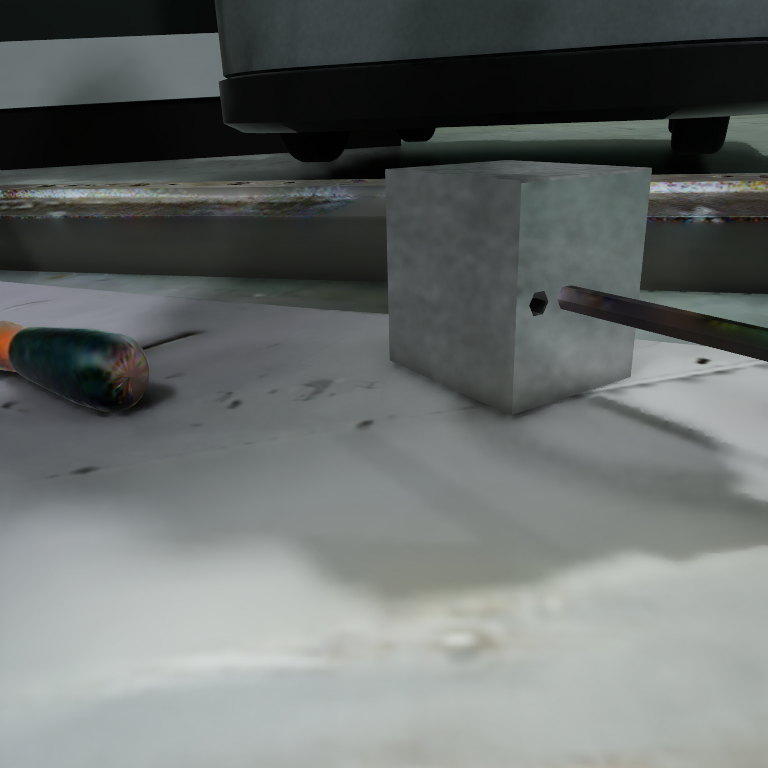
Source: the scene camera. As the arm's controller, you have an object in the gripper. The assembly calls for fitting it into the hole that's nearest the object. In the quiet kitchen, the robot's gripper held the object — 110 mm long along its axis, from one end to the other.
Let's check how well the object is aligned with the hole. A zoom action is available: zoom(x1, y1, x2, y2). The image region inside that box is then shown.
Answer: zoom(500, 140, 710, 350)
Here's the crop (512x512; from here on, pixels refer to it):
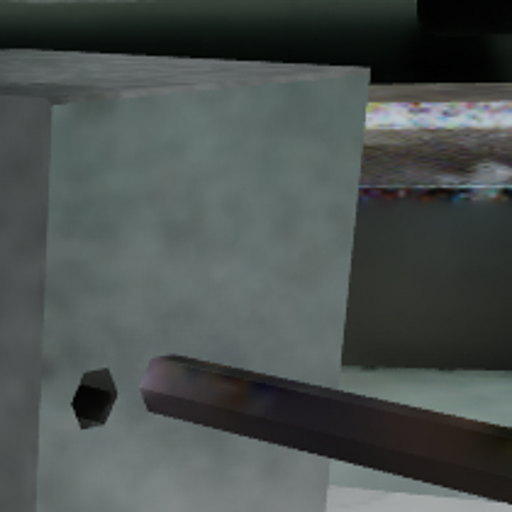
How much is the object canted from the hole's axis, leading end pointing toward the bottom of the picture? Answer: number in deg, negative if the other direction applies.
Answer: 0
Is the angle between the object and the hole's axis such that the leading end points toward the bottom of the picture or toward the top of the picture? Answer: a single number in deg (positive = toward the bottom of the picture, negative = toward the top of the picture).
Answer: 0
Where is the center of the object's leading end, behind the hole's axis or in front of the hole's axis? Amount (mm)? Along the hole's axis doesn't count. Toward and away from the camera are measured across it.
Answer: In front, 2 mm
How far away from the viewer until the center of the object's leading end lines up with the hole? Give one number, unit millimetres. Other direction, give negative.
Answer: 2
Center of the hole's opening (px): [94, 398]
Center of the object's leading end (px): [159, 382]
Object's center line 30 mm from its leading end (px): [458, 453]
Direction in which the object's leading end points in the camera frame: [-0.56, -0.27, 0.78]
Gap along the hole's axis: 8 mm
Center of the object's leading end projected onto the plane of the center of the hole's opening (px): [92, 366]
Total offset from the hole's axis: 3 mm
